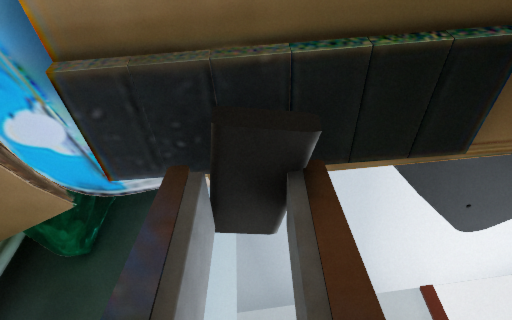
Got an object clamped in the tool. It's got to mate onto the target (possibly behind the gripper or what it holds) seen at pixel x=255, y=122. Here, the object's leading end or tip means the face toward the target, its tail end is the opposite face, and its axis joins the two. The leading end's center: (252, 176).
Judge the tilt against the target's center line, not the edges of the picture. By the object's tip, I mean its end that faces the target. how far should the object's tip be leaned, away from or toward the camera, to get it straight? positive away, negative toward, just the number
+8°
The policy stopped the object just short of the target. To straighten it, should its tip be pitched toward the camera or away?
Its tip should be pitched away from the camera.
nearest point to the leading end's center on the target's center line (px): (261, 183)
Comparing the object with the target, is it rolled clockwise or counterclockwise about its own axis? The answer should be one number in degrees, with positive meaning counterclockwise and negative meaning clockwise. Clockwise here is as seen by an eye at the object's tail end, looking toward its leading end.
-10
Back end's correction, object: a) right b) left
a
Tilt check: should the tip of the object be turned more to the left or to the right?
left
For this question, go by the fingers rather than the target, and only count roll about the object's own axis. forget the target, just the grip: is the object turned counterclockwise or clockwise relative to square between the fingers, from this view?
clockwise
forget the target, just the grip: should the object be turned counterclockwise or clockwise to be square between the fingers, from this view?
counterclockwise
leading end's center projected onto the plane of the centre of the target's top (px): (247, 114)
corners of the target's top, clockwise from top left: (208, 57), (292, 50), (289, 168), (228, 173)
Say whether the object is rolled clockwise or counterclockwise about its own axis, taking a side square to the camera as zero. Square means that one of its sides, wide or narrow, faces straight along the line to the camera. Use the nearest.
clockwise
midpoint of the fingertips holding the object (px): (248, 199)
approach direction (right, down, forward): [-0.06, -0.71, 0.71]
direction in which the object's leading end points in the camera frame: [-0.02, -0.80, 0.59]
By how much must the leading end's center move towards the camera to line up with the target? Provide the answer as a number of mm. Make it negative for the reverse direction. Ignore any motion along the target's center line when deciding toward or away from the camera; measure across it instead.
-2.8
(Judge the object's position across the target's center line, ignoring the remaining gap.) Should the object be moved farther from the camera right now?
Yes
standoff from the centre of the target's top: 23.0 mm
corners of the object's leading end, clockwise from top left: (212, 104), (318, 113), (275, 219), (209, 216)
